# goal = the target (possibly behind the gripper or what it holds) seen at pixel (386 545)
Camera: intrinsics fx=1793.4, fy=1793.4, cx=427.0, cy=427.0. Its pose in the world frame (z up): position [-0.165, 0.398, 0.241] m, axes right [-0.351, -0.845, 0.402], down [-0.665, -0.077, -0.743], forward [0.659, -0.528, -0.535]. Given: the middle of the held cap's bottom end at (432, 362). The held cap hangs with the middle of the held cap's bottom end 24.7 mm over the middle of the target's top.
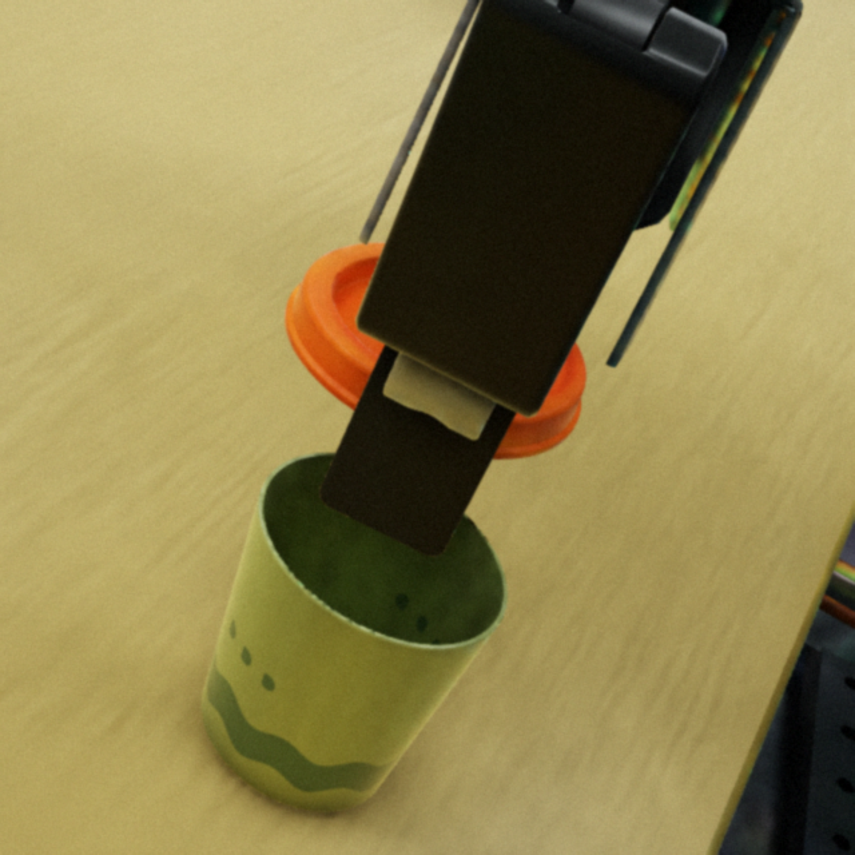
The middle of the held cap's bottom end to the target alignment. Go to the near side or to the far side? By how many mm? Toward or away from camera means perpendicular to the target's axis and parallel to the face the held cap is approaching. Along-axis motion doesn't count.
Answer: 17.8 mm to the near side
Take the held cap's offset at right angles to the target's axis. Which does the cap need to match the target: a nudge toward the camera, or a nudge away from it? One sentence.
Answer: It needs a nudge toward the camera.
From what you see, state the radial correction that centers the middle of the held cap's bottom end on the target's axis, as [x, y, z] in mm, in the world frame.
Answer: [-18.7, 5.1, 0.0]
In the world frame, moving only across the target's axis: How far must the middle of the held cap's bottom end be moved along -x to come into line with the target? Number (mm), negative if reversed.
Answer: 18.7
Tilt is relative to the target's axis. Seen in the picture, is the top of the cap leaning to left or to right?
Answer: left
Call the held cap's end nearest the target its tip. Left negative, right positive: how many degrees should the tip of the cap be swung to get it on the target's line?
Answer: -4°
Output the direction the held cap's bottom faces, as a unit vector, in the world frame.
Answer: [-0.04, -0.06, -1.00]
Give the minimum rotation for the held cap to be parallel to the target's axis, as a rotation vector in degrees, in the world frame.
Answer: [4, -2, 0]
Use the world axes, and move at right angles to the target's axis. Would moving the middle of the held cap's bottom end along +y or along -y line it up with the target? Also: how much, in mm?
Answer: 5.1 mm +y
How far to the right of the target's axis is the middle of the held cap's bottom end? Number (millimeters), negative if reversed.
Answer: -7.7
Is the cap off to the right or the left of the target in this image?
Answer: The left
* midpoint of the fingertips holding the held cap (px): (422, 453)
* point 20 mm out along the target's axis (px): (434, 456)
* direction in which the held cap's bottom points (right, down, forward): [-0.33, 0.77, 0.54]
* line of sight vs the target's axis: 54°
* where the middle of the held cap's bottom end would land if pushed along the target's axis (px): (375, 470)
